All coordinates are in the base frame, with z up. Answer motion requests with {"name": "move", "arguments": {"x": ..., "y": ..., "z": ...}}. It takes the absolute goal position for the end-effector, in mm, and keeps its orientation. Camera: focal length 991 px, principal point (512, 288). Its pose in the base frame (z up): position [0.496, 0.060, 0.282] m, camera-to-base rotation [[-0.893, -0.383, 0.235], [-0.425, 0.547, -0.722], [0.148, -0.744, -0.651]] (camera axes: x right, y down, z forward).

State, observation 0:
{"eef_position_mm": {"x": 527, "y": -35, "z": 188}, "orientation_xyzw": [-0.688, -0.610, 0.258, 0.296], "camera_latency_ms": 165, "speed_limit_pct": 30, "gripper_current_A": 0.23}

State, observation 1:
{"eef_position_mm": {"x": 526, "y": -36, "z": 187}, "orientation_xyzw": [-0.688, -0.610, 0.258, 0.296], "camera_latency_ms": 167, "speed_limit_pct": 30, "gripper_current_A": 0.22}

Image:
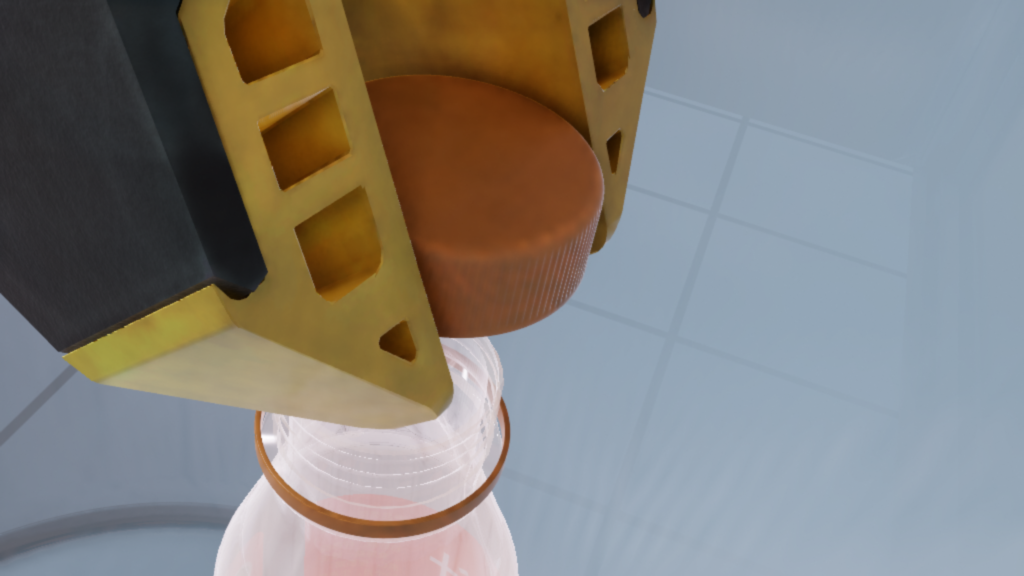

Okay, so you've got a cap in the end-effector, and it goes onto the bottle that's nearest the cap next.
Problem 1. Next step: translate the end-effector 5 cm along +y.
{"name": "move", "arguments": {"x": 526, "y": 14, "z": 187}}
